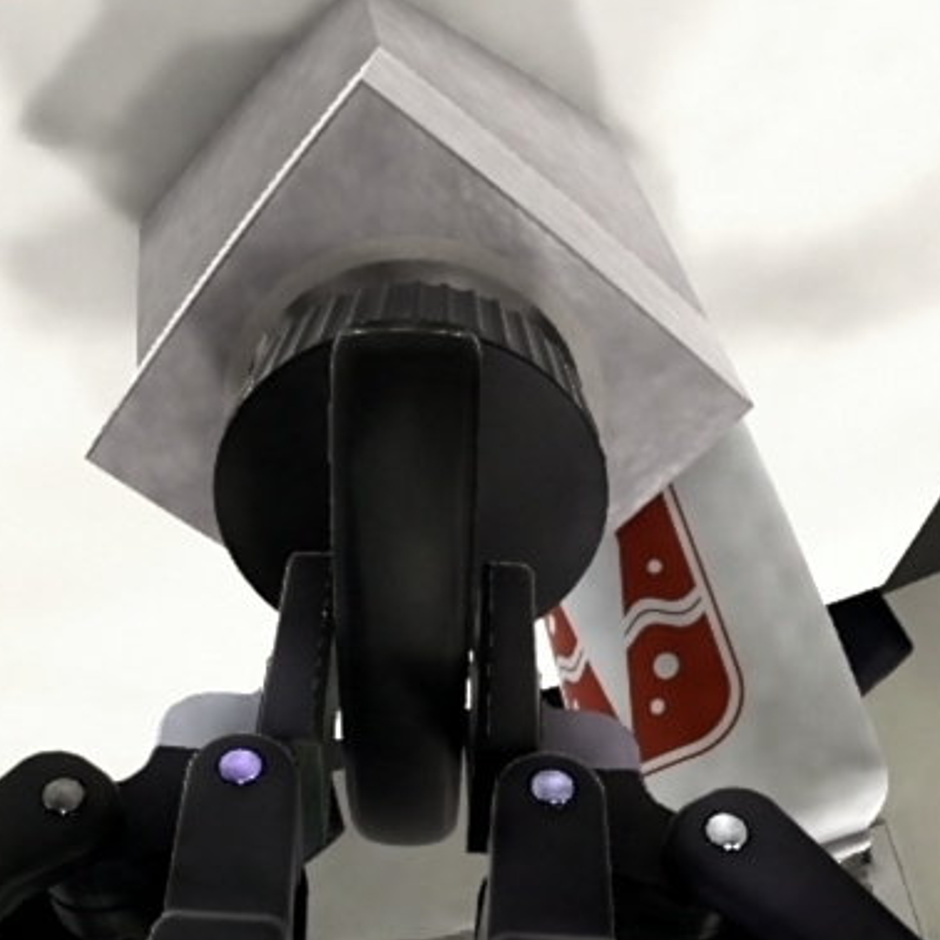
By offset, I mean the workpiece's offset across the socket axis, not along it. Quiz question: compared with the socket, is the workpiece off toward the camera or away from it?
Toward it

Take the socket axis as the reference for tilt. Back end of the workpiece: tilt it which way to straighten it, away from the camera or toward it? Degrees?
Away from the camera, 3°

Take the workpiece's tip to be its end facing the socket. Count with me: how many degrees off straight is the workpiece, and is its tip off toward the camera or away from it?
3 degrees, away from the camera.
